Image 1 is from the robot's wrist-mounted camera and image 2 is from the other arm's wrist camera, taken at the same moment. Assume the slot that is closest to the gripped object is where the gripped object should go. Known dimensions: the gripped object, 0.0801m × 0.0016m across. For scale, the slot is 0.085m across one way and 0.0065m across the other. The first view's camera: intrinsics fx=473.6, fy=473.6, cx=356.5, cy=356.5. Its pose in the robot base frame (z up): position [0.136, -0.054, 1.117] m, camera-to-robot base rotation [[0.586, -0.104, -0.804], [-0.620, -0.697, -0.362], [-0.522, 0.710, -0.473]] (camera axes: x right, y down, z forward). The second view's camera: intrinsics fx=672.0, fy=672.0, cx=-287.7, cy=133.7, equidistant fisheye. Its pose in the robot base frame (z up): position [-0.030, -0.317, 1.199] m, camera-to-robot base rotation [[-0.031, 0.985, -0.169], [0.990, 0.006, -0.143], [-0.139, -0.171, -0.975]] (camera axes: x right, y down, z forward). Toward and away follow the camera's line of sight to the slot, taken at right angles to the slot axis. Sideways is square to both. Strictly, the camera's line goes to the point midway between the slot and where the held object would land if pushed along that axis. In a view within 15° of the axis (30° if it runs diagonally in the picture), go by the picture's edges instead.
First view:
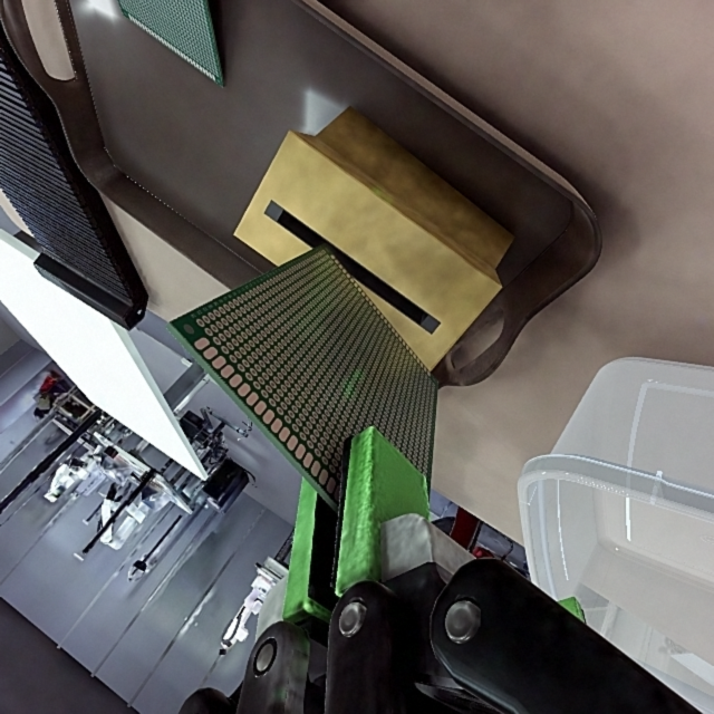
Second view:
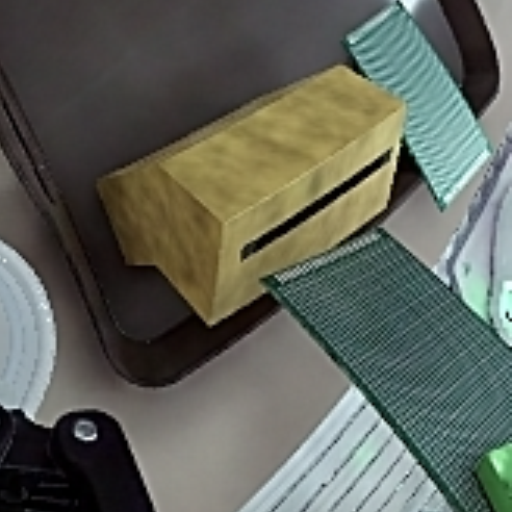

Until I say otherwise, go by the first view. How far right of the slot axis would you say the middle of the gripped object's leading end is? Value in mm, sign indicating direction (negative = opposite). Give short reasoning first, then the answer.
Leading end at x=381, y=315, slot at x=353, y=268
Gap along the axis ≈ 22.8 mm
Pushed straight in, it lands at x=388, y=302
Its miss has a component of 35.6 px right
Scale that way ≈ 2.05 px/mm
Offset = 35.6 / 2.05 = 17.4 mm
Answer: +17.4
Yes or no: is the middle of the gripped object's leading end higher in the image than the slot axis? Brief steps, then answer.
Leading end at x=381, y=315, slot at x=353, y=268
Gap along the axis ≈ 22.8 mm
Pushed straight in, it lands at x=388, y=302
Its miss has a component of 32.5 px down in the image
Scale that way ≈ 2.04 px/mm
Offset = 32.5 / 2.04 = 15.9 mm
Answer: No
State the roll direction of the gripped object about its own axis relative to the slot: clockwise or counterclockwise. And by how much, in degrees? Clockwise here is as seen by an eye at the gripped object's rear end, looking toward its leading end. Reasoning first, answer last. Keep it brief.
Across its leading end, its midline runs from x=322, y=244 to x=437, y=383
Matched to the slot, that would run from x=307, y=262 to x=454, y=368
So it's rolled about 15° clockwise
Answer: 15° clockwise
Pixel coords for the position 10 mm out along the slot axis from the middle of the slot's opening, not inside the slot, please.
x=348, y=272
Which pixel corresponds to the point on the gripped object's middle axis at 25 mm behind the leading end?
x=372, y=332
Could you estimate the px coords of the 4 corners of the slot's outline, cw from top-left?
x=283, y=209, x=428, y=314, x=420, y=325, x=276, y=221
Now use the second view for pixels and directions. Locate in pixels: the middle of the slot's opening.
x=325, y=201
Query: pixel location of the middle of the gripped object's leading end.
x=326, y=252
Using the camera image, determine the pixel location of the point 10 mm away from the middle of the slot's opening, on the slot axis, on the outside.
x=341, y=214
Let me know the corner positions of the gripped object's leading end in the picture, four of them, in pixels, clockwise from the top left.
x=260, y=277, x=380, y=226, x=379, y=229, x=259, y=281
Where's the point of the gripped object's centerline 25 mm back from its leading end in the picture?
x=369, y=292
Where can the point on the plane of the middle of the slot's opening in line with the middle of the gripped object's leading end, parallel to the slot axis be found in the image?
x=289, y=218
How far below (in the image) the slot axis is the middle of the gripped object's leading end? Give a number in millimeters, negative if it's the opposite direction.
+14.6
